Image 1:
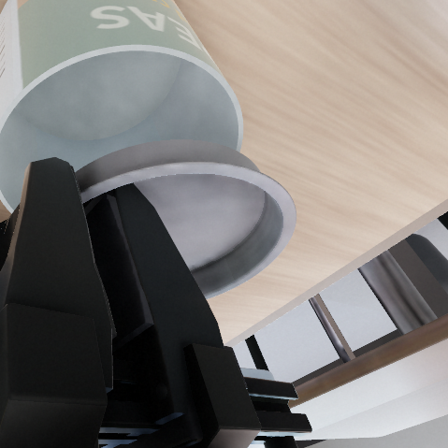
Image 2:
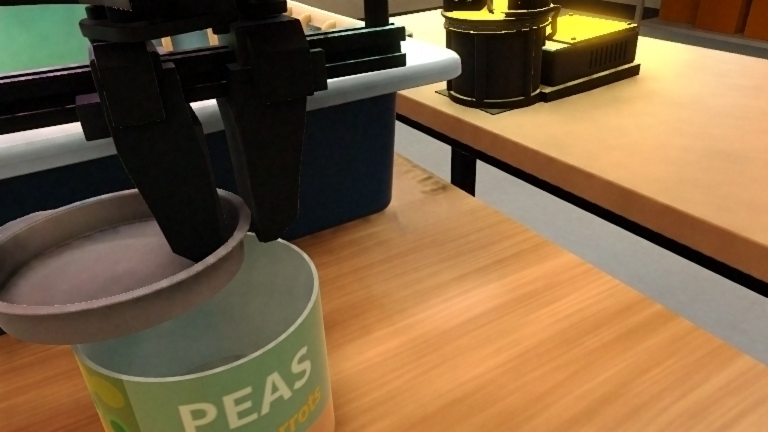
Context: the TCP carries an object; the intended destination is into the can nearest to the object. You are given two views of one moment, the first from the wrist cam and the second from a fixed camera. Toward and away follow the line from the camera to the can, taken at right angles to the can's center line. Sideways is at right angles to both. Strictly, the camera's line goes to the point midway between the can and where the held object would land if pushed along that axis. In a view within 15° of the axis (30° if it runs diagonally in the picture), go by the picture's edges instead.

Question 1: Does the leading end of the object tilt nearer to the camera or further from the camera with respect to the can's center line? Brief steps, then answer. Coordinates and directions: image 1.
Leading end at (152, 223)
10 mm back along its center line: (159, 255)
If it were straight, that would be at (161, 253)
The difference has a component of 1.2 px further from the camera
At about 2.2 px/mm, that's 1.2 / 2.2 = 0.5 mm
Its back end leans asin(0.5 / 10) = 3° that way, so its leading end points nearer to the camera
=> Nearer

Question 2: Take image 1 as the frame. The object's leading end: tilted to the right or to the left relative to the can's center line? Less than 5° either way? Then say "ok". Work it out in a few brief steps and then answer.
Leading end at (152, 223)
10 mm back along its center line: (159, 255)
If it were straight, that would be at (161, 253)
The difference has a component of 2.2 px to the left
At about 3.99 px/mm, that's 2.2 / 3.99 = 0.6 mm
Its back end leans asin(0.6 / 10) = 3° that way, so its leading end points to the right
=> ok

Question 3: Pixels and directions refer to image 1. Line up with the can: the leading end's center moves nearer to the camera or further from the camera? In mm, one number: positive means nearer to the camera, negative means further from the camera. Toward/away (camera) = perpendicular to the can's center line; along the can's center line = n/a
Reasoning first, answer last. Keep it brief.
Image 1: leading end at (152, 223), can at (118, 166)
Image 2: leading end at (128, 271), can at (198, 293)
Let g be the gap along the axis, d the offset away from image 1's camera, and s the offset to the right in image 1
s ≈ 4.2 mm
In image 1 it looks 16.9 mm out along the axis: 0.69 g + 0.73 d - 0.02 s = 16.9
In image 2 it looks -15.5 mm across the axis (right is positive): -0.79 d - 0.61 s = -15.5
Solving: g = 7.3 mm, d = 16.4 mm
=> 16.4

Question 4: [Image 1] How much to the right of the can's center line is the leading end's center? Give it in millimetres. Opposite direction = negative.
4.2
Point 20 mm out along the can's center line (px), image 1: (135, 227)
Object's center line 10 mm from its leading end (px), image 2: (117, 237)
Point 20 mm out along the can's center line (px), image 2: (183, 228)
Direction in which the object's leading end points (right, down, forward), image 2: [0.08, 0.90, 0.43]
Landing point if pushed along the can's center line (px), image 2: (135, 295)
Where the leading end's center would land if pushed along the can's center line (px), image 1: (146, 203)
